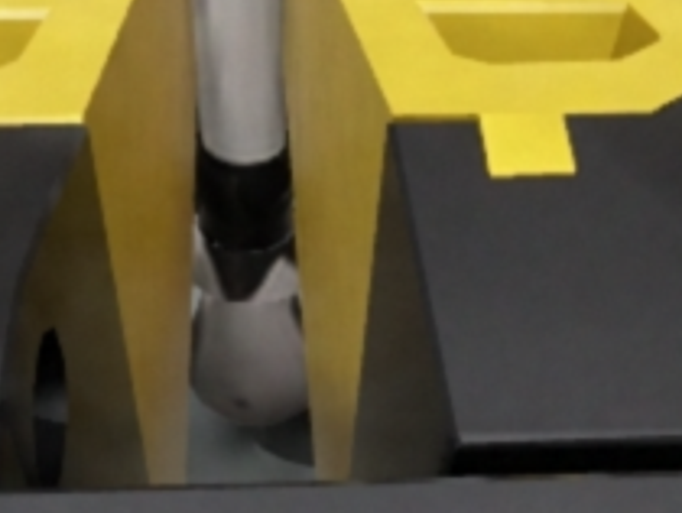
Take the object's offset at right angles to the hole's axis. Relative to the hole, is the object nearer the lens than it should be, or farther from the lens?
Farther
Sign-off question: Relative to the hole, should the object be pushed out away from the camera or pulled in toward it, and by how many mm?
In toward the camera, 2 mm
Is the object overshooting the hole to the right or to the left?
left
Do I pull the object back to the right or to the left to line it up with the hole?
right
